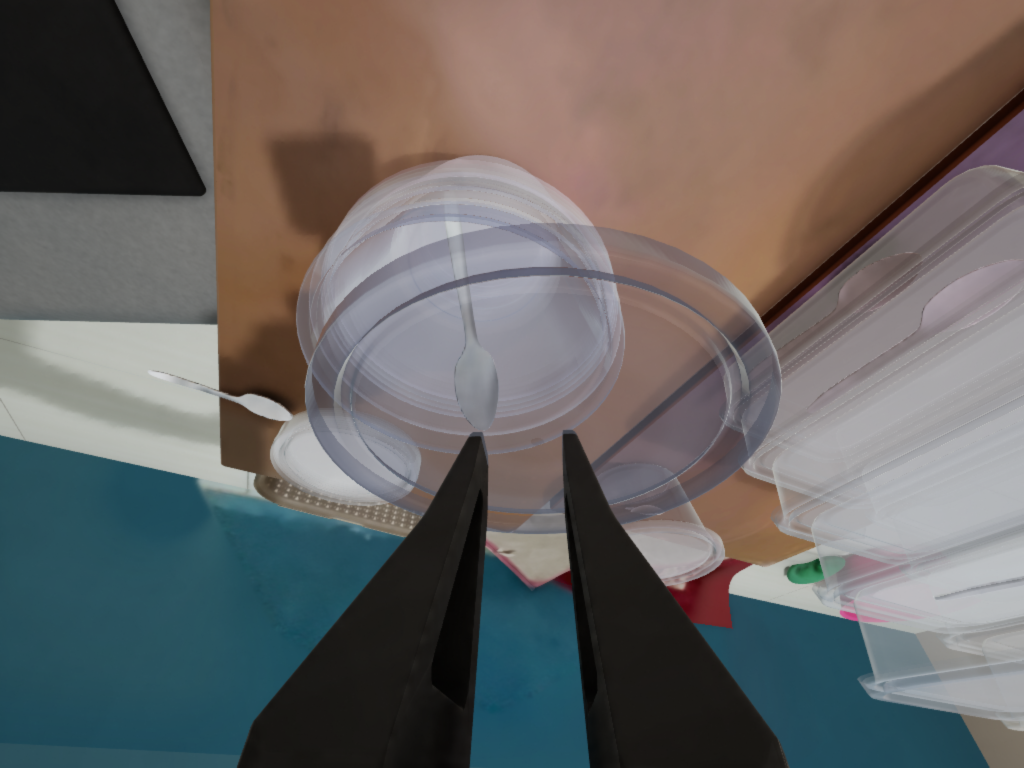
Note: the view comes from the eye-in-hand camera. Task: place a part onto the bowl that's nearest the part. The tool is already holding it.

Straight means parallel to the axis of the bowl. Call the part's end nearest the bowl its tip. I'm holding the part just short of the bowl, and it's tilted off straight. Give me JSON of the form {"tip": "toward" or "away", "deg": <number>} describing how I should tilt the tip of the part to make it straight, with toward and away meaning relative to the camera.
{"tip": "away", "deg": 2.6}
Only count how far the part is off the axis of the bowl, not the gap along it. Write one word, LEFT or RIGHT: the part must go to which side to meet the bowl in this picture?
LEFT
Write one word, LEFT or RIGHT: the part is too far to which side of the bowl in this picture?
RIGHT
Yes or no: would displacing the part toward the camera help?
No
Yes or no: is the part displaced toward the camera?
Yes
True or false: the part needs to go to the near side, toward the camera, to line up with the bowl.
False
